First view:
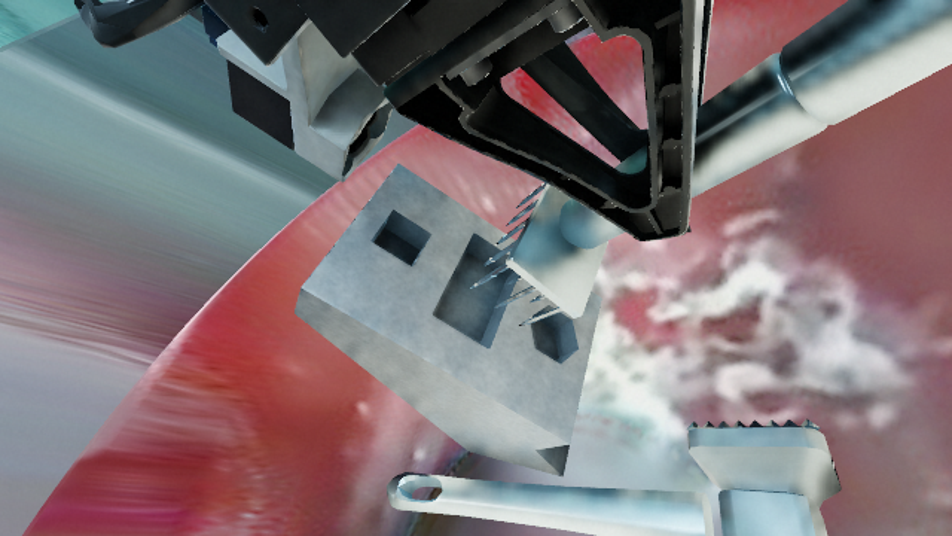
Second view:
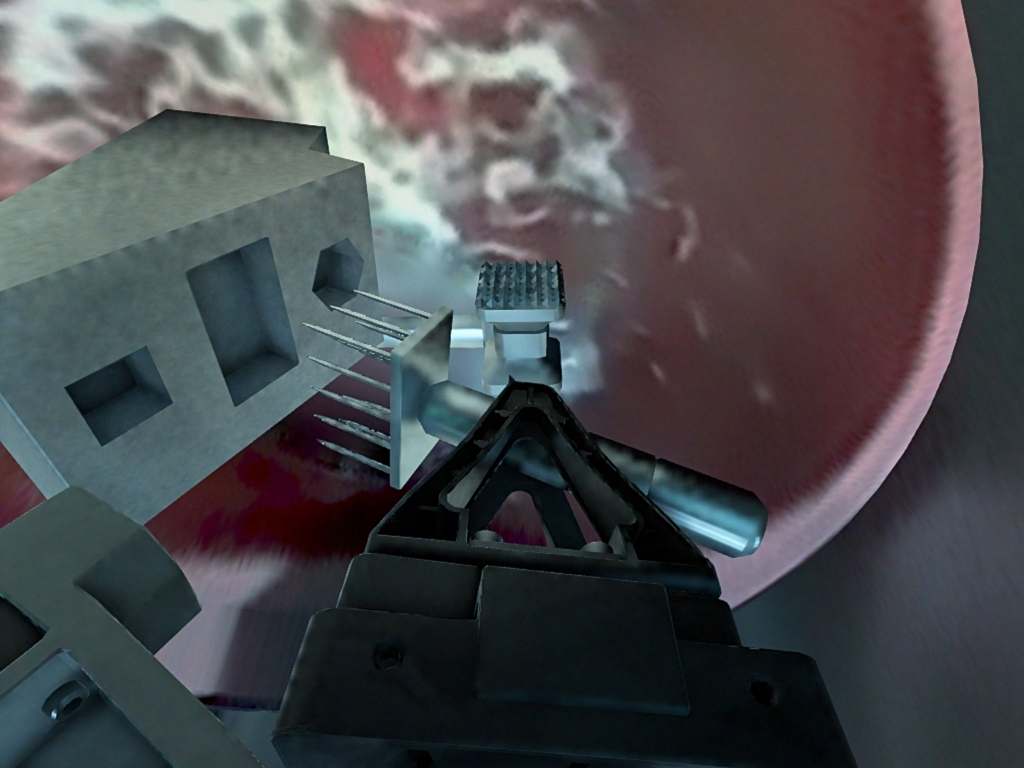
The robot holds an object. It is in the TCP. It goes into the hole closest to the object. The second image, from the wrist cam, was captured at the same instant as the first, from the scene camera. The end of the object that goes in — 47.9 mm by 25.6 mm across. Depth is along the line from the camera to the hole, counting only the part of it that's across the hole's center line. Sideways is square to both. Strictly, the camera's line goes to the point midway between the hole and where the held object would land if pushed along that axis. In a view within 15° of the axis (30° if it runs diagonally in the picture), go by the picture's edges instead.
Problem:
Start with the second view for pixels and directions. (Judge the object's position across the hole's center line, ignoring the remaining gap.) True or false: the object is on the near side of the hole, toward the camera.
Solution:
False
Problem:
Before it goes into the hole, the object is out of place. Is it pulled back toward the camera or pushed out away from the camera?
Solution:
Pushed out
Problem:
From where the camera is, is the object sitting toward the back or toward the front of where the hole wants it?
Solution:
back
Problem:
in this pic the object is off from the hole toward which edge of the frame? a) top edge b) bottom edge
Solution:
b
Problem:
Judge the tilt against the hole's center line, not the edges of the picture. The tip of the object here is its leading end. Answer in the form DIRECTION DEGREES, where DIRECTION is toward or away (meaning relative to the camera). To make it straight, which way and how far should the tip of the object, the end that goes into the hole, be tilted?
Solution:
away 6
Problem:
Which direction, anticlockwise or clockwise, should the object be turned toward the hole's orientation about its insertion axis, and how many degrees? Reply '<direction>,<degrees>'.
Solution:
anticlockwise,3
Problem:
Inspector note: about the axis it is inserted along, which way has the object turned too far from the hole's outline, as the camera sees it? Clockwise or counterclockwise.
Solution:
clockwise
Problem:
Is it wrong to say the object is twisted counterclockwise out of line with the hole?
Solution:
Yes
